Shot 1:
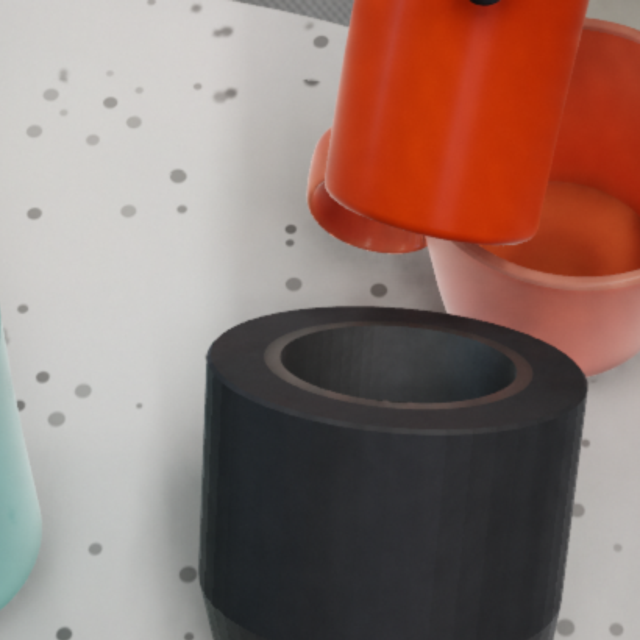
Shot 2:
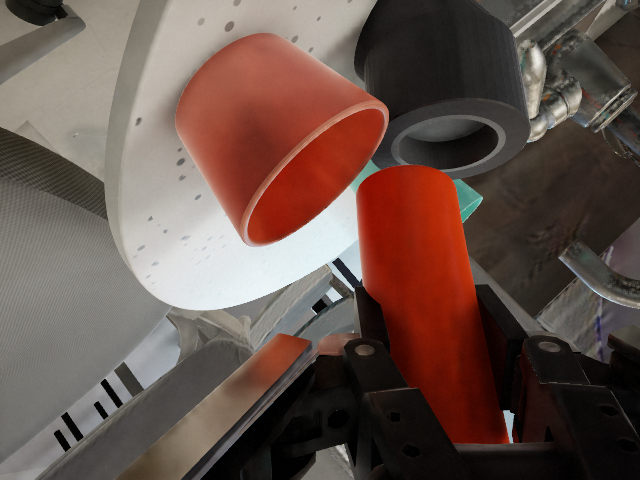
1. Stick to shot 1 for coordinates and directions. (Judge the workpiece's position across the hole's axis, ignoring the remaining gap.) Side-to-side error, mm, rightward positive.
2.7 mm

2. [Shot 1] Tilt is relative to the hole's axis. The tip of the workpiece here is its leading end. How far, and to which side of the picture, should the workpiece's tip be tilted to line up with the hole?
7.7° to the right

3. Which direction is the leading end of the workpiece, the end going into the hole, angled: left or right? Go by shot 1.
left

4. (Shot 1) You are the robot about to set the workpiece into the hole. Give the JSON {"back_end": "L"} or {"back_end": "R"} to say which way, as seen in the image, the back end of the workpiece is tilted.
{"back_end": "R"}

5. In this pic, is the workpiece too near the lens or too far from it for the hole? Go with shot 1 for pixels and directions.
Too far
